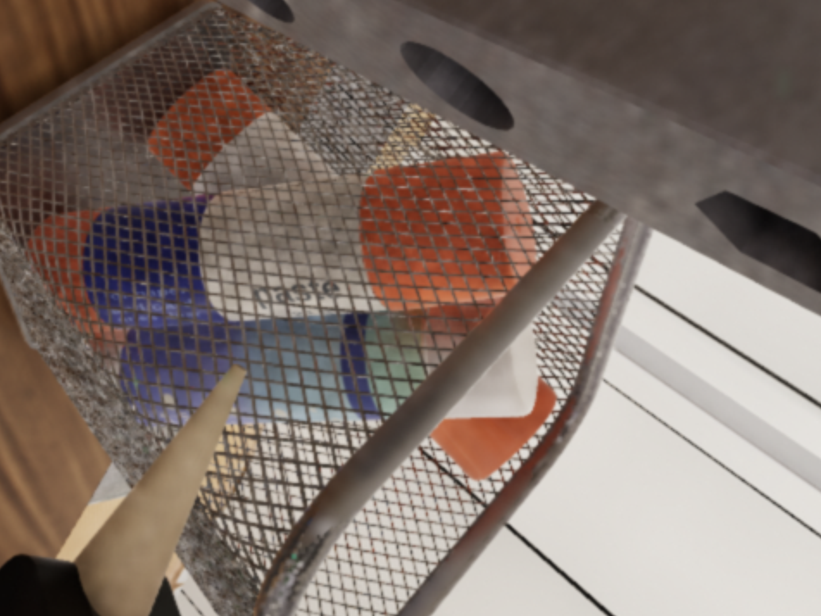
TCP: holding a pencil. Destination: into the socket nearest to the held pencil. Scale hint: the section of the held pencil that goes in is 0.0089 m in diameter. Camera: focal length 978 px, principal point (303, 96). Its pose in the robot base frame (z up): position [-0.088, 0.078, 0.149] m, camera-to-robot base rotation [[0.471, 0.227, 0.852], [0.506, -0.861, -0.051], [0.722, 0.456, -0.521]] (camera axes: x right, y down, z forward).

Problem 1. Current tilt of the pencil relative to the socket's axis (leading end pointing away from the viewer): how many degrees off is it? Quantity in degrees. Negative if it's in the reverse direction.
-5

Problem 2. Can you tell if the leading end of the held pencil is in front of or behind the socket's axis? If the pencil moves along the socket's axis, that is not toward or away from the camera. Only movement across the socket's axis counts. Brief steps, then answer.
Leading end at (240, 366), socket at (455, 86)
Gap along the axis ≈ 33.4 mm
Pushed straight in, it lands at (458, 82)
Its miss has a component of 4.6 px toward the viewer
Scale that way ≈ 2.92 px/mm
Offset = 4.6 / 2.92 = 1.6 mm
So: in front

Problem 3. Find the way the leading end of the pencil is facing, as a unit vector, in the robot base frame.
[0.15, 0.99, -0.08]

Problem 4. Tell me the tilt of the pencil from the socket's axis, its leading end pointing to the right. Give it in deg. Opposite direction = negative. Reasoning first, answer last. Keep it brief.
Leading end at (240, 366)
20 mm back along its center line: (122, 568)
If it were straight, that would be at (95, 556)
The difference has a component of 28.5 px to the right
At about 11.61 px/mm, that's 28.5 / 11.61 = 2.5 mm
Its back end leans asin(2.5 / 20) = 7° that way, so its leading end points to the left
So: -7

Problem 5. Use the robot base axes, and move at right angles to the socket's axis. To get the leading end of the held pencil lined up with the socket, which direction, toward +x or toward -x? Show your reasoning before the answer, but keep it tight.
Move to the right ≈ 0.1 mm, along [0.41, -0.11, 0.91]
Move away from the viewer ≈ 1.6 mm, along [0.87, -0.24, -0.42]
x: 0.1 × 0.41 + 1.6 × 0.87 = 1.4 mm
So: +x

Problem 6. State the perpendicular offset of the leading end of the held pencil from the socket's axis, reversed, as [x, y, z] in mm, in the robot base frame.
[1.4, -0.4, -0.6]

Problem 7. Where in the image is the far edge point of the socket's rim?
(444, 101)
